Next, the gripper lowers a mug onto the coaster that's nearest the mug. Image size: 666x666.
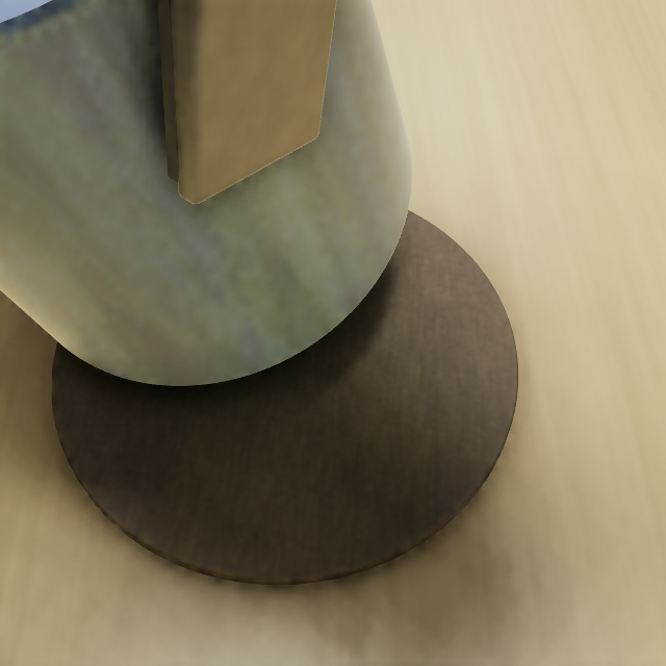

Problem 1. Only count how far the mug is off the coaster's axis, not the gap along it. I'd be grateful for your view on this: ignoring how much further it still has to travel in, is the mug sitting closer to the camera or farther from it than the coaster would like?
farther
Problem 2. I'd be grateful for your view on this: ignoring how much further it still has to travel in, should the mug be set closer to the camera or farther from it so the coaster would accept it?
closer
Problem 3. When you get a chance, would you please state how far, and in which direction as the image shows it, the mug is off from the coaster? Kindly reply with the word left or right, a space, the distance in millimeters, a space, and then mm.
left 12.2 mm
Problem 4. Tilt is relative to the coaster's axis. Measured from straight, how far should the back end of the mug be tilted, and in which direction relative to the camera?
10.0°, away from the camera
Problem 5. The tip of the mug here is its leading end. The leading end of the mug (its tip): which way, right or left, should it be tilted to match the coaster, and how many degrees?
Left, 12.4°
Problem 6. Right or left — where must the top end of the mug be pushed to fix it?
It must be pushed to the right.
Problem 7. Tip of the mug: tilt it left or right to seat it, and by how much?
Left by 12.4°
